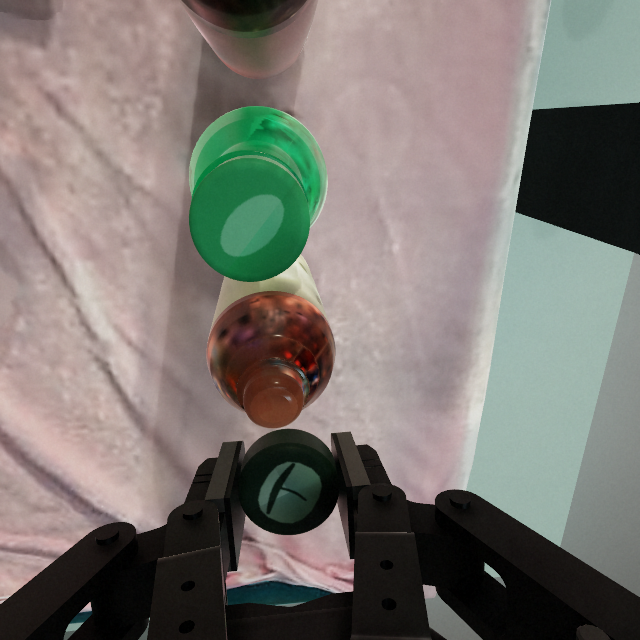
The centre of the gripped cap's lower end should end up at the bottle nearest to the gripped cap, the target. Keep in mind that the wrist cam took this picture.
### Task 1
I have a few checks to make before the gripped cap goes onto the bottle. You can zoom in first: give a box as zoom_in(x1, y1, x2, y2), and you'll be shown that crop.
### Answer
zoom_in(160, 350, 380, 570)
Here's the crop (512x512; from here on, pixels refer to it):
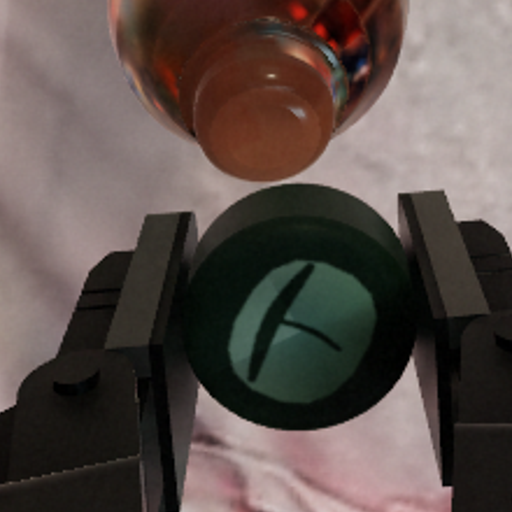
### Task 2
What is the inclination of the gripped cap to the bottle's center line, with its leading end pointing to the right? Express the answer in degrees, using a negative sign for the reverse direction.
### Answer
1.0
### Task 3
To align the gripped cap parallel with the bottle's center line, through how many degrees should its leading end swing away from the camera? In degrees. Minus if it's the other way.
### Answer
-15.6
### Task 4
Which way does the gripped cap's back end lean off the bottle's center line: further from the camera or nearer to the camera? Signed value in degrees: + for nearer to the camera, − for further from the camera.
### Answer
15.6
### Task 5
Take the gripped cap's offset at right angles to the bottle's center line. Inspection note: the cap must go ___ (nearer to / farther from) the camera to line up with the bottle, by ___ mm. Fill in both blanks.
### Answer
Farther from, 4.4 mm
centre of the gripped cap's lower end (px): [301, 278]
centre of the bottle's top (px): [265, 137]
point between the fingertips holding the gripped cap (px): [302, 282]
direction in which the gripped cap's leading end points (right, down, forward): [-0.09, -0.13, 0.99]
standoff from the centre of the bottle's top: 42.1 mm
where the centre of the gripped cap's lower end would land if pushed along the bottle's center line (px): [290, 114]
